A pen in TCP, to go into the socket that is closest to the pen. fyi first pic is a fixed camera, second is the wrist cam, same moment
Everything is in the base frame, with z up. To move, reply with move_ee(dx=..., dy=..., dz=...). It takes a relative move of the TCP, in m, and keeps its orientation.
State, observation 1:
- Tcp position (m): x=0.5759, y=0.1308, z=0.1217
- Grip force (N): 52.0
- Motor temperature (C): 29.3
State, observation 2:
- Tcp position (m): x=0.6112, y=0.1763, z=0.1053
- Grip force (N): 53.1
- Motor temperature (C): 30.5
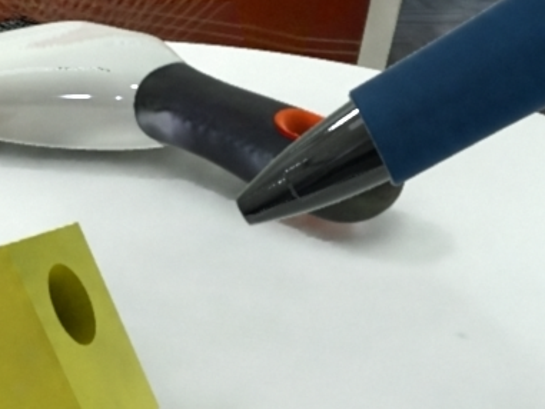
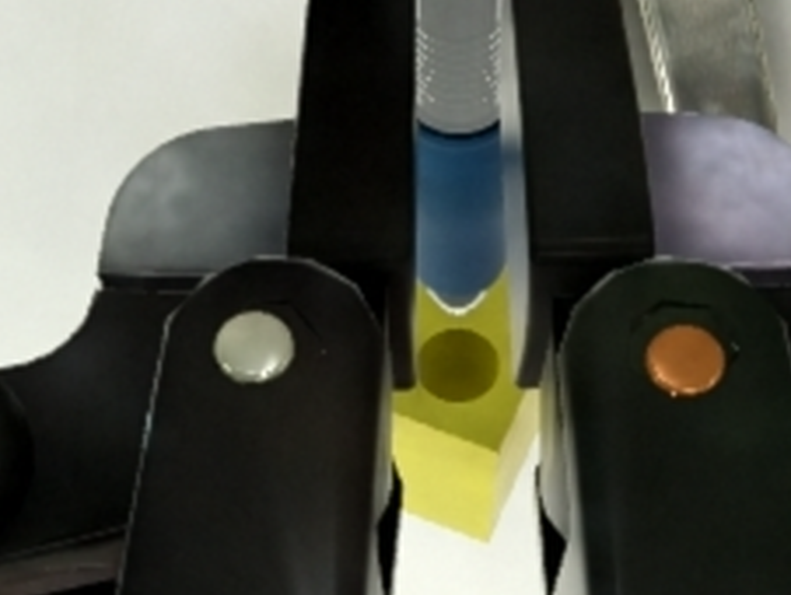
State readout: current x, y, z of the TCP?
x=0.6112, y=0.1763, z=0.1053
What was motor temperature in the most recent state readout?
30.5 C
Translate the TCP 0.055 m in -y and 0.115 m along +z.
move_ee(dx=0.0000, dy=-0.0550, dz=0.1150)
